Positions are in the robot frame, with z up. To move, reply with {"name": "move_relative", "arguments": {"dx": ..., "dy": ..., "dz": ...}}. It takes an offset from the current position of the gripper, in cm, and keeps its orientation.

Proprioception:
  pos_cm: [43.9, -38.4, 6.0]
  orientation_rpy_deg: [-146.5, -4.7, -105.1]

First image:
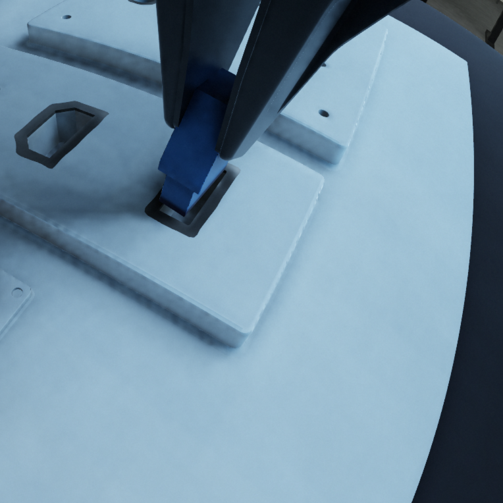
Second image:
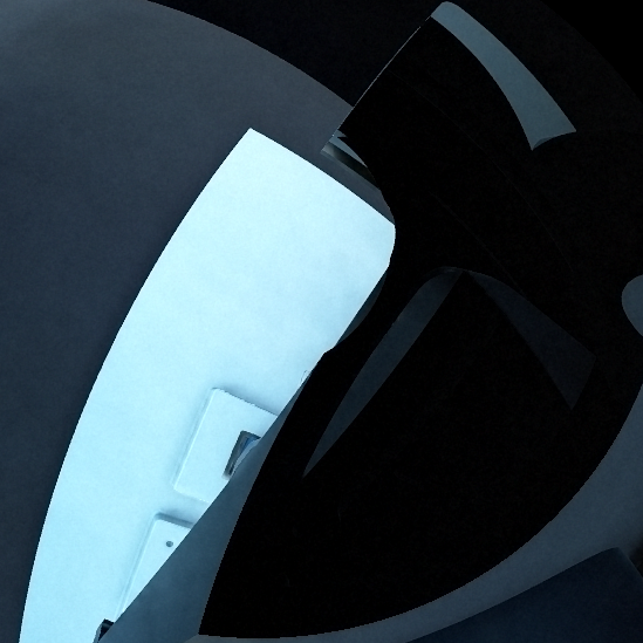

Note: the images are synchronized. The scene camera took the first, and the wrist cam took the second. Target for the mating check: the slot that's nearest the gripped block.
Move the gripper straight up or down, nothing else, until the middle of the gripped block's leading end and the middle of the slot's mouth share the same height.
{"name": "move_relative", "arguments": {"dx": 0.0, "dy": 0.0, "dz": -0.1}}
